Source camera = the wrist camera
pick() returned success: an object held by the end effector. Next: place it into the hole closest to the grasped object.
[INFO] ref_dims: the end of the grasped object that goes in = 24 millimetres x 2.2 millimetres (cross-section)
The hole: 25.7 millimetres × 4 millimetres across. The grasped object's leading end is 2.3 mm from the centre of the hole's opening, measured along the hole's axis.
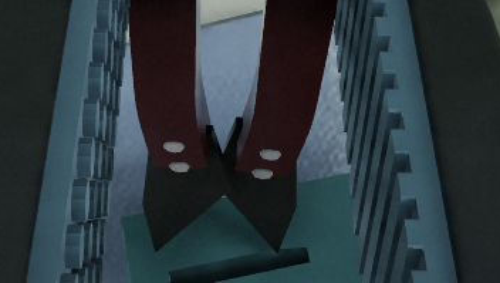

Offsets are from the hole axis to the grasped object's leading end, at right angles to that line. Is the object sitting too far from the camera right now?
Yes
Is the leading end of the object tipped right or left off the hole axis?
Left
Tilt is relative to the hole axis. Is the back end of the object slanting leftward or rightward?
It slants rightward.
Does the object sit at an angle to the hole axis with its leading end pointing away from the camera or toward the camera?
Away
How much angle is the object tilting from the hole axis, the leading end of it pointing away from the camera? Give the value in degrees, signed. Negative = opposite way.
+3
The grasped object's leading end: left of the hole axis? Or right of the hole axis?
Left
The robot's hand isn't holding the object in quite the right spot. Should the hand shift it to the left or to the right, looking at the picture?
It should shift it to the right.
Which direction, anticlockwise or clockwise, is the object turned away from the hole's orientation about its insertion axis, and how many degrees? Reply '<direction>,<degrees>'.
clockwise,10
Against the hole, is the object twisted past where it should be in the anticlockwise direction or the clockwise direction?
clockwise
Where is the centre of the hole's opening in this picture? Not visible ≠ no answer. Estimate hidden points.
(239, 266)
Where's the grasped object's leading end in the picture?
(216, 249)
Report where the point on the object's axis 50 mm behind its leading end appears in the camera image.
(224, 125)
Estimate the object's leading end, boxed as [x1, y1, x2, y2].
[154, 244, 278, 254]
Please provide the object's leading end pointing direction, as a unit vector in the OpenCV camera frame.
[-0.03, 0.56, 0.83]
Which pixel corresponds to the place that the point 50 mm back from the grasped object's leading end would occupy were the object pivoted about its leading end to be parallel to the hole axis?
(200, 112)
